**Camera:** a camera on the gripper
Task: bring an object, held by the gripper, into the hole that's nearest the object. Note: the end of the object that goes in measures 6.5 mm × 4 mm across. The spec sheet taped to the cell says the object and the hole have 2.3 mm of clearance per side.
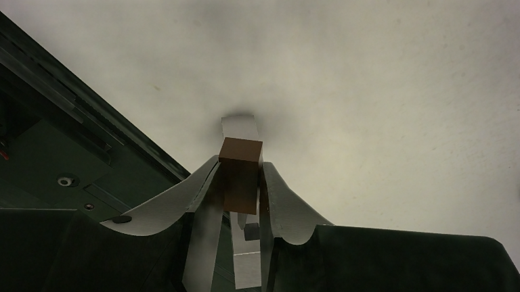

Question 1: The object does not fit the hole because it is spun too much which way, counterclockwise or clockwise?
clockwise
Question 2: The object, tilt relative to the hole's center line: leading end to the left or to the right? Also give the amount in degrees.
1° left
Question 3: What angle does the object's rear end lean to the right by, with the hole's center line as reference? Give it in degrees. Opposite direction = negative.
1
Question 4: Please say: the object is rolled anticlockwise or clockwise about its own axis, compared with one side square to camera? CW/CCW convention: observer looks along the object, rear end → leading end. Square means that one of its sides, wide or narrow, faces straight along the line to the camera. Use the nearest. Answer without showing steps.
clockwise
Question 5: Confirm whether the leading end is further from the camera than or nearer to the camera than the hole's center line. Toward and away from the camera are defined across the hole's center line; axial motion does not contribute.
nearer
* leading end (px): (242, 227)
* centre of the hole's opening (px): (251, 231)
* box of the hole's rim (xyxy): [243, 222, 261, 241]
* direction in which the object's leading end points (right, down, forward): [-0.03, 0.75, 0.66]
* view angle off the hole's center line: 34°
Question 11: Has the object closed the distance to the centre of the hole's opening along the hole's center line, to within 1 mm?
no
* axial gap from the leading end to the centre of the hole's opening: 11.4 mm
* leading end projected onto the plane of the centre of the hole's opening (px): (243, 239)
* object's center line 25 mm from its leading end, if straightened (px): (241, 195)
